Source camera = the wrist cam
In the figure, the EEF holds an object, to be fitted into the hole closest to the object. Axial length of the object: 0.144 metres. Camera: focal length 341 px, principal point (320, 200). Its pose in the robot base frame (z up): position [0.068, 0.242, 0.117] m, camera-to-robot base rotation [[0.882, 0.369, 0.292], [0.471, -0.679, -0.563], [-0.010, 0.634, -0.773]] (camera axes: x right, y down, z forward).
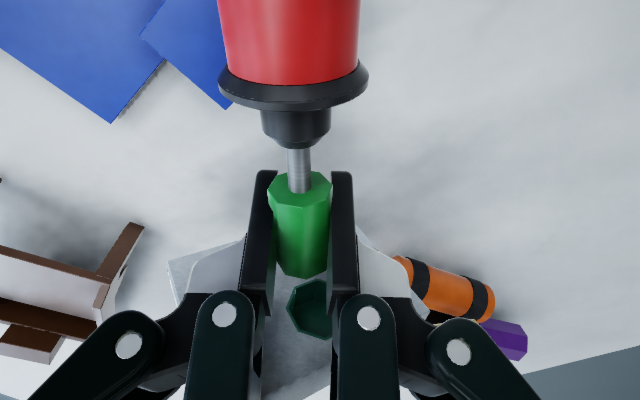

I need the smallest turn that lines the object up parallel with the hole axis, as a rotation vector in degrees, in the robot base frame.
[0, 0, -8]
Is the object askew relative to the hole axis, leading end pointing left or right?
right
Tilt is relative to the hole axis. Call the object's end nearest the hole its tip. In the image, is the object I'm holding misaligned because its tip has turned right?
Yes
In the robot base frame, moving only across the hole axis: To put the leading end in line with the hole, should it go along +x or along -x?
+x
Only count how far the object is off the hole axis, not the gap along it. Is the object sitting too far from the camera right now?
Yes
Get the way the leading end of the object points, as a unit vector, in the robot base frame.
[0.48, -0.88, 0.01]
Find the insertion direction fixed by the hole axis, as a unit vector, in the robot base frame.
[0.35, -0.94, 0.00]
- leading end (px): (303, 258)
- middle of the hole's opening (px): (320, 307)
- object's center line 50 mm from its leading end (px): (295, 106)
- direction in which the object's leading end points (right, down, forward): [0.01, 0.78, 0.63]
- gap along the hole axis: 17 mm
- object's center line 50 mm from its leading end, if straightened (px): (325, 109)
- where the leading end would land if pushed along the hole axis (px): (299, 291)
